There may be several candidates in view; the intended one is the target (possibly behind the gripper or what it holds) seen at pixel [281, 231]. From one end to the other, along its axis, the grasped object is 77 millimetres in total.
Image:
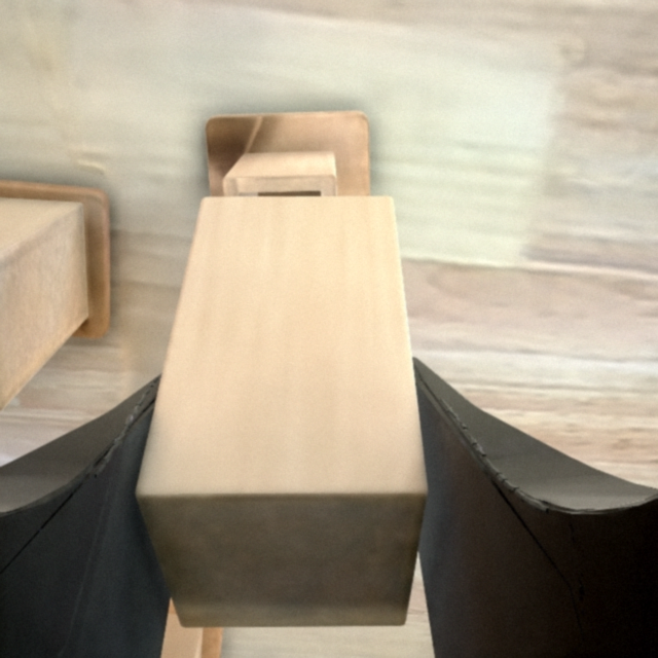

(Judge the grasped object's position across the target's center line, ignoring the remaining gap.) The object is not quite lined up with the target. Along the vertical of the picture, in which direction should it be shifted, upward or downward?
Upward
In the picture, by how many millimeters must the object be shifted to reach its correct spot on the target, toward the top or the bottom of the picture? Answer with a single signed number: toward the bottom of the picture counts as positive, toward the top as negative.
-3 mm
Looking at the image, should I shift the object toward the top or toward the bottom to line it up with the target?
Shift it toward the top of the image.
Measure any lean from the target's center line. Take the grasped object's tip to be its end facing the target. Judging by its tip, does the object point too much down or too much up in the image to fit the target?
up
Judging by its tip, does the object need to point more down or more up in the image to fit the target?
down
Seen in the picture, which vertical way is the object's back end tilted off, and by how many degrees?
Down, 22.4°
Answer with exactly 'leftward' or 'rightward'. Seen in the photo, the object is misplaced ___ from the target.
rightward
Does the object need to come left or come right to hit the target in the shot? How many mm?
Left, 6 mm
